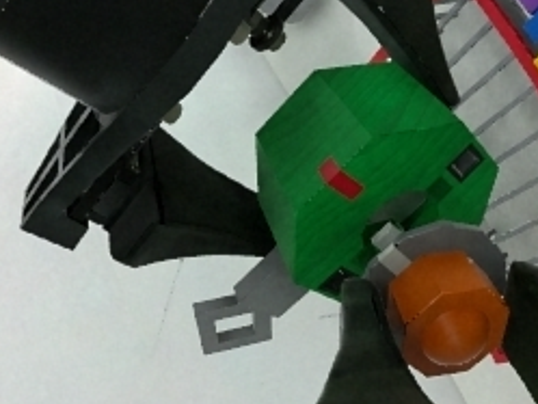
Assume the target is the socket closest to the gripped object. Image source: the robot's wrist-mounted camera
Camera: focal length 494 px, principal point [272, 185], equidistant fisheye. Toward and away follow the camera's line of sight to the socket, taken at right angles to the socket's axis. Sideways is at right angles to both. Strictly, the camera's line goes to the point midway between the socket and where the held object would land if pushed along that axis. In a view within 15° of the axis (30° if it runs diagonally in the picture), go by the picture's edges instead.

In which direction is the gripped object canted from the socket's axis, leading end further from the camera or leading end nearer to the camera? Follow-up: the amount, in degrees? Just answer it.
20 degrees further
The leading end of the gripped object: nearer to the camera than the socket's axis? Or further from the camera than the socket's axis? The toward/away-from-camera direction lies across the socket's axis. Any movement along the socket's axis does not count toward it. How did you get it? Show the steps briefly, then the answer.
Leading end at [419, 263], socket at [401, 224]
Gap along the axis ≈ 12.4 mm
Pushed straight in, it lands at [399, 234]
Its miss has a component of 6.6 px further from the camera
Scale that way ≈ 2.02 px/mm
Offset = 6.6 / 2.02 = 3.3 mm
Answer: Further
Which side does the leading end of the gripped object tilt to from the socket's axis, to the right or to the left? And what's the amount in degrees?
4 degrees right
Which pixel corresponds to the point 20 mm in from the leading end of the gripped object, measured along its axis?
[441, 305]
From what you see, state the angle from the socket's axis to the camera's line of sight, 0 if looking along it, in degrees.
53
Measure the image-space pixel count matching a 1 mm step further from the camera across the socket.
2.1
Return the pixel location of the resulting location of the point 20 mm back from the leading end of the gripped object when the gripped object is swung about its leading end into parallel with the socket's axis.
[454, 315]
